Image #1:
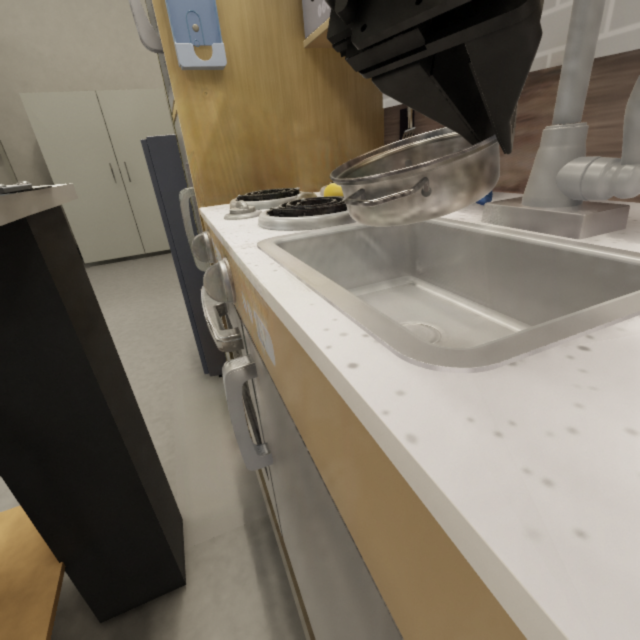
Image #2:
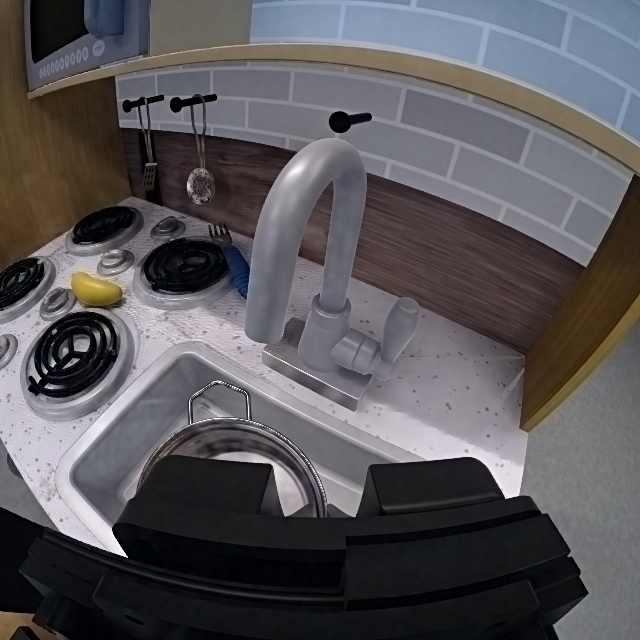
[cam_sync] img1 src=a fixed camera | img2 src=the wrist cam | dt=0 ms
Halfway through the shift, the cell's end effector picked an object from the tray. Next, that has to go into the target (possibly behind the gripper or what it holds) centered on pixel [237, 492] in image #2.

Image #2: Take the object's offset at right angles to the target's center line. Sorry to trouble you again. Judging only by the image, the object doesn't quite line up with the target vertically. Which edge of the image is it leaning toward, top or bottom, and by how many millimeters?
Bottom, 21.7 mm

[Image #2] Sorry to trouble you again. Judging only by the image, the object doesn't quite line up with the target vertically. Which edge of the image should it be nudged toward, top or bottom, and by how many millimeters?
Top, 21.7 mm

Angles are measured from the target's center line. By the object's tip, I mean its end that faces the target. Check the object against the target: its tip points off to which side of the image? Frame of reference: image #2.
Right

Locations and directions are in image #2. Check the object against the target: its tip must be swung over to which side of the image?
Left

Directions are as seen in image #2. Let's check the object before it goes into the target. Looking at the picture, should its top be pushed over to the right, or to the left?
Right

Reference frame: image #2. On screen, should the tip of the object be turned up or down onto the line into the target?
down

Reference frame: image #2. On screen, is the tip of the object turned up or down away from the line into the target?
up

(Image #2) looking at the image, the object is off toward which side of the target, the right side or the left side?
the right side
